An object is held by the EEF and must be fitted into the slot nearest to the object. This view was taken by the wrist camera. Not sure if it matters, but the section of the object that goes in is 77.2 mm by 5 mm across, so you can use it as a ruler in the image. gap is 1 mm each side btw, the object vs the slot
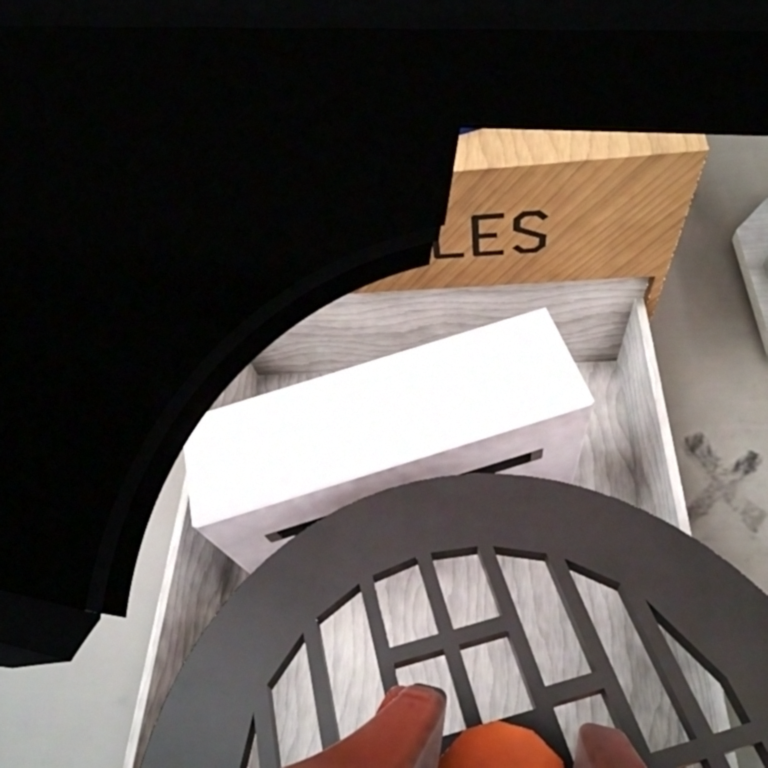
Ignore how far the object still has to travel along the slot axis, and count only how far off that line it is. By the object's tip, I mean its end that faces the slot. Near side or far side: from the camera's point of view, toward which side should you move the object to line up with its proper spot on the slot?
Far side
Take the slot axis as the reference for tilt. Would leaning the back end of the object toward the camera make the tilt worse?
Yes
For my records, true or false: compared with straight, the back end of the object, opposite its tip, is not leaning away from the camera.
True
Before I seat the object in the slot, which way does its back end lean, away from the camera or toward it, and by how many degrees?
Toward the camera, by 6 degrees.
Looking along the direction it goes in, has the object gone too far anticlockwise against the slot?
No
